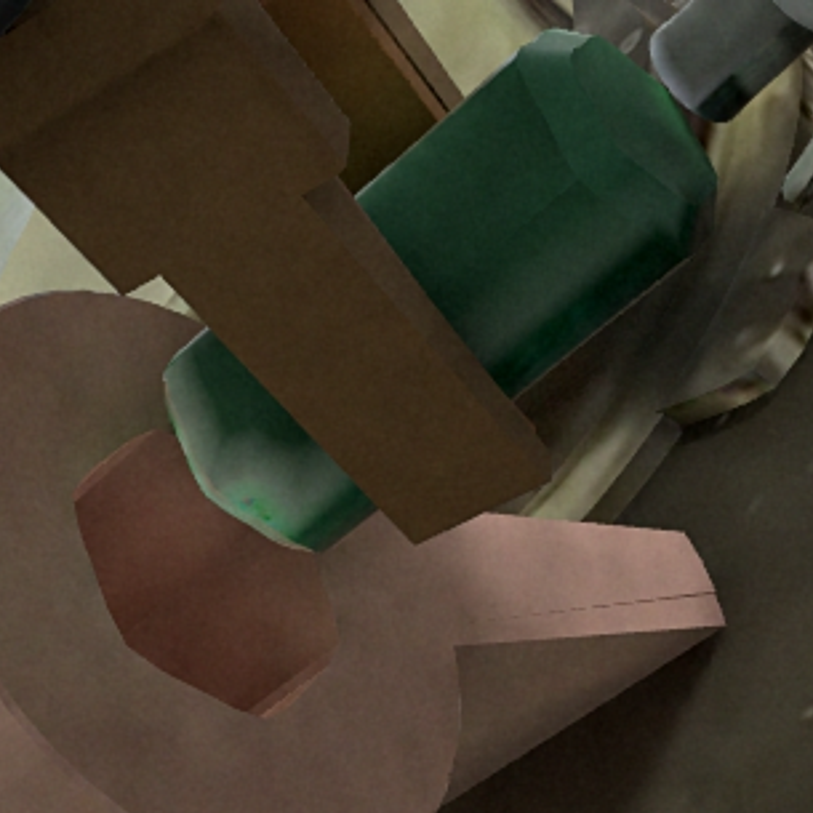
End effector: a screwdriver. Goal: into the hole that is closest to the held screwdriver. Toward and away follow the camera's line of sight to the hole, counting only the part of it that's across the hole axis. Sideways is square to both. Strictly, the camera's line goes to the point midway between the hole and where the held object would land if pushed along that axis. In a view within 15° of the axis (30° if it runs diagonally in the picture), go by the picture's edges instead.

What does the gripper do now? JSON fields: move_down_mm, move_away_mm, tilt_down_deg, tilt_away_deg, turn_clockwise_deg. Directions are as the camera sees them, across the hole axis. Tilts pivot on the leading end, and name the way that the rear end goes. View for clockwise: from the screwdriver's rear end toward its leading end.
{"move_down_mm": 5.9, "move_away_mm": -6.3, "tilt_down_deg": 0, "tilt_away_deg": -5, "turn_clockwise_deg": 0}
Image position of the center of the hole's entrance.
x=210, y=570
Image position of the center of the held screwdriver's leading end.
x=244, y=460
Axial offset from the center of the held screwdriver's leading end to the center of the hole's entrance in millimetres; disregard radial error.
6.4 mm
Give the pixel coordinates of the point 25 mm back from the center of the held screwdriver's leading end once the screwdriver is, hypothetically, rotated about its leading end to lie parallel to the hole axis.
x=422, y=310
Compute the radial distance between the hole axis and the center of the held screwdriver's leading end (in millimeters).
8.6
